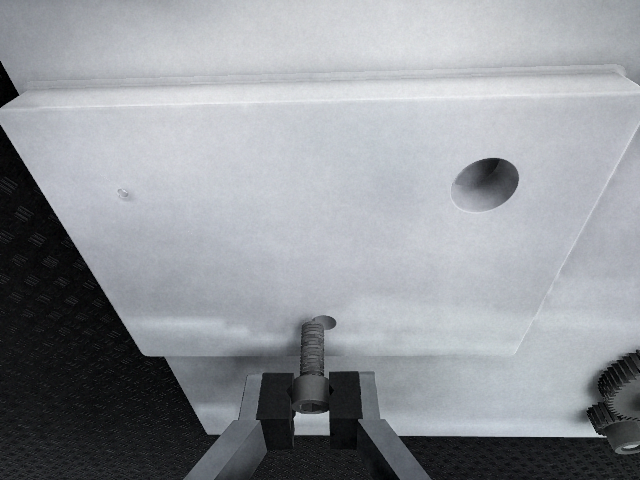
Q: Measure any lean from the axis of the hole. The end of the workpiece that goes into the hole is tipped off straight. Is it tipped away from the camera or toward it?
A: toward

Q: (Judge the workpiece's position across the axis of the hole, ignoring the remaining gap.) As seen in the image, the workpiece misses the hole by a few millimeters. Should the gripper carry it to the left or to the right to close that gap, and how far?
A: To the right, 3.9 mm

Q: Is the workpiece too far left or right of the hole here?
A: left
